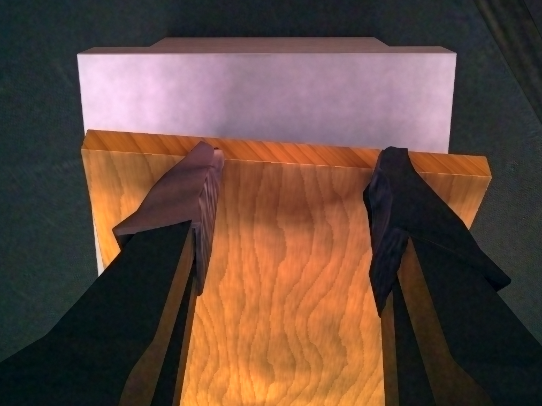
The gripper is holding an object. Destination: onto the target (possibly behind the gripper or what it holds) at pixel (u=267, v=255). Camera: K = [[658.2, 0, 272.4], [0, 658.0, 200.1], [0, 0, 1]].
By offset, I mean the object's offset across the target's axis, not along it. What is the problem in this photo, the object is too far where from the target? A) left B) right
B
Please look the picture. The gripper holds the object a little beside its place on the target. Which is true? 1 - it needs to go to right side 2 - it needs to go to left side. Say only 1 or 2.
2
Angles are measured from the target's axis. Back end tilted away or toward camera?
away
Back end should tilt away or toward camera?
toward
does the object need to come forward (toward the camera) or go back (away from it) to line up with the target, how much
forward, 0.7 mm
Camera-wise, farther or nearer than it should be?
Farther
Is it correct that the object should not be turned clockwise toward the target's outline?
Yes
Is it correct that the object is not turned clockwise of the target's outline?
No
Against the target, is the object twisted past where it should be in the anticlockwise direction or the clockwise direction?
clockwise
